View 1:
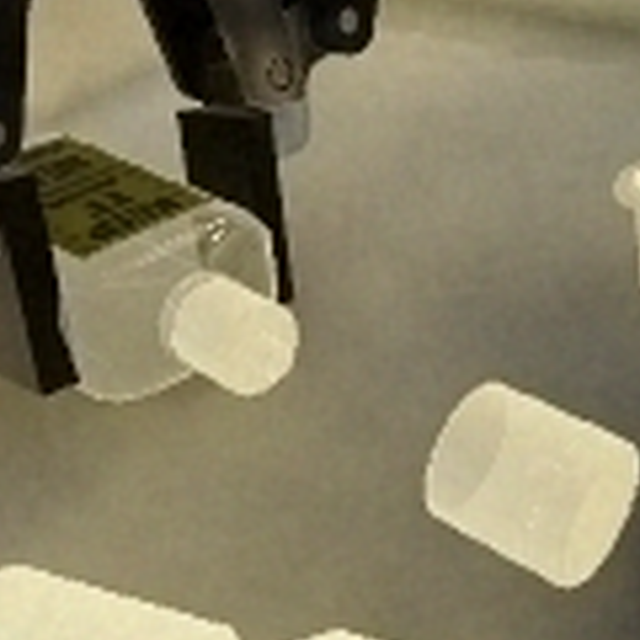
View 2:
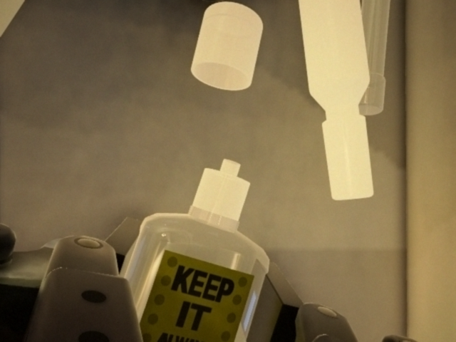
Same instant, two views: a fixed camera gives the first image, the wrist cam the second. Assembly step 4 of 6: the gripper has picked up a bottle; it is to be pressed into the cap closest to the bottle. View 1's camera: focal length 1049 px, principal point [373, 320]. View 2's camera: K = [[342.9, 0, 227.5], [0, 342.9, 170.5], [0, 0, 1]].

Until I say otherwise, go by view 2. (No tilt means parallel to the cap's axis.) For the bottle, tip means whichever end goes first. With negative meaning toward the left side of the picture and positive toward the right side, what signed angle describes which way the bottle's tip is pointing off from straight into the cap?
+6.2°
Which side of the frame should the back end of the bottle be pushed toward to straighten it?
Right
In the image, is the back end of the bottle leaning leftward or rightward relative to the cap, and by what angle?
Leftward, 6.2°
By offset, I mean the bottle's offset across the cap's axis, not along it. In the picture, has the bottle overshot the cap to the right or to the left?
It has overshot to the right.
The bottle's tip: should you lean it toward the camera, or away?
away
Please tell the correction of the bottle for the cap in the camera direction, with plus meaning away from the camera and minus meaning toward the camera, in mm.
+5.8 mm
